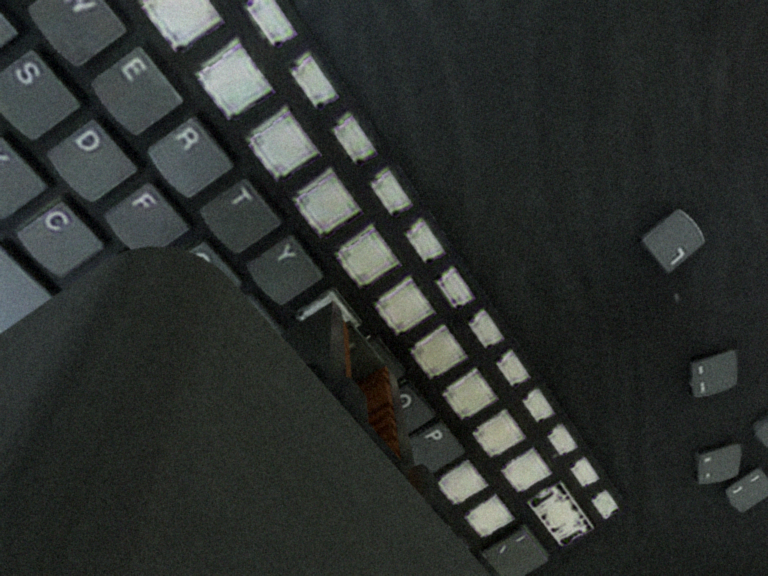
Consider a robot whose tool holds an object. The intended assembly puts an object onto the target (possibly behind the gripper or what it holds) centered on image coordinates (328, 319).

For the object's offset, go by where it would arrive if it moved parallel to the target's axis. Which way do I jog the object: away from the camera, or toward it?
away

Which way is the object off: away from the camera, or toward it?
toward

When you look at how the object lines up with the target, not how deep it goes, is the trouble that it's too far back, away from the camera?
No

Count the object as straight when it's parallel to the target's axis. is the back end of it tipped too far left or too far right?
left

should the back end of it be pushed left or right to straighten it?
right

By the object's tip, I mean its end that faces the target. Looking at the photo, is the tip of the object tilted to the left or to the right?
To the right.

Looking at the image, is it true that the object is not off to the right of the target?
No

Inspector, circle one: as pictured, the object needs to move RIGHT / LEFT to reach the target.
Left

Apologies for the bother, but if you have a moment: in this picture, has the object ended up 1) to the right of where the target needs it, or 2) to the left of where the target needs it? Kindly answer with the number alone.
1
